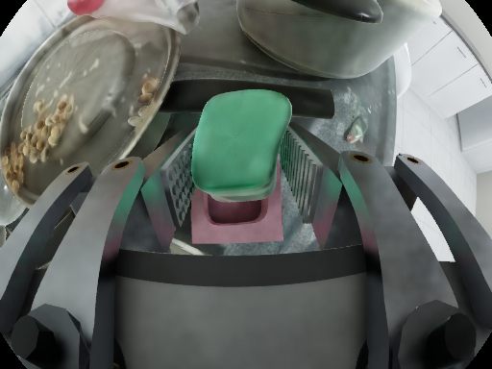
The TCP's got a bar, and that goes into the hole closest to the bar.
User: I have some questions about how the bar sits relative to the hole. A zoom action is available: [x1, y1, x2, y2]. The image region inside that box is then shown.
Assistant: [140, 100, 320, 280]
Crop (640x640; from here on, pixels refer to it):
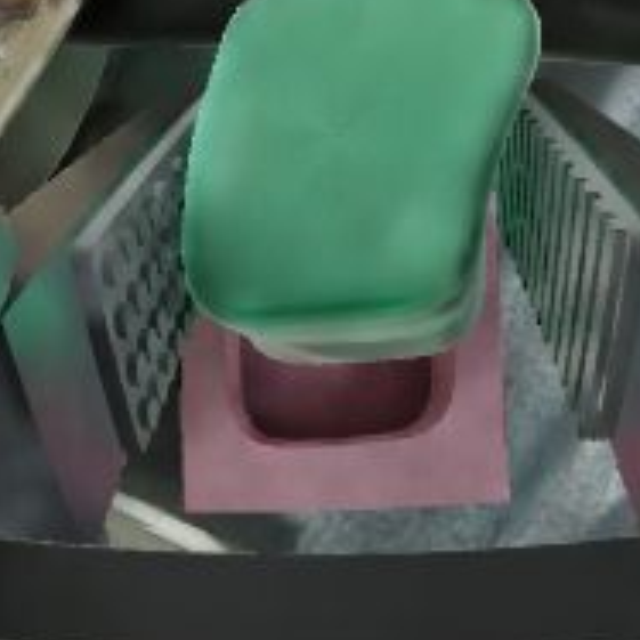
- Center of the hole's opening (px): [342, 311]
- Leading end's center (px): [363, 220]
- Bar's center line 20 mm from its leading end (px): [361, 187]
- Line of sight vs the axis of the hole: 8°
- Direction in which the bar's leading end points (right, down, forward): [-0.01, 0.11, 0.99]
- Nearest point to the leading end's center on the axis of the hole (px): [347, 295]
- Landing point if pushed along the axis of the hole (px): [356, 246]
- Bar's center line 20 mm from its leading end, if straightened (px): [373, 182]
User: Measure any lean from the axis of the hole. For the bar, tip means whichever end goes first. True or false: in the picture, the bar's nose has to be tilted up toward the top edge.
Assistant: False
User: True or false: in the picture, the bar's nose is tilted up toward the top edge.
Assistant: True
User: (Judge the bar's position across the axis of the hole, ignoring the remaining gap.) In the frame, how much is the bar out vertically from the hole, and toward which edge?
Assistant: 12.5 mm, toward the top edge
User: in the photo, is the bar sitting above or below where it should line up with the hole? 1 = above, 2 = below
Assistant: 1
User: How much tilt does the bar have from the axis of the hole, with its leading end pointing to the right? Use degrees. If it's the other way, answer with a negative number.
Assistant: +5
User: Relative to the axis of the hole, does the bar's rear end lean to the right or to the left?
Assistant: Left
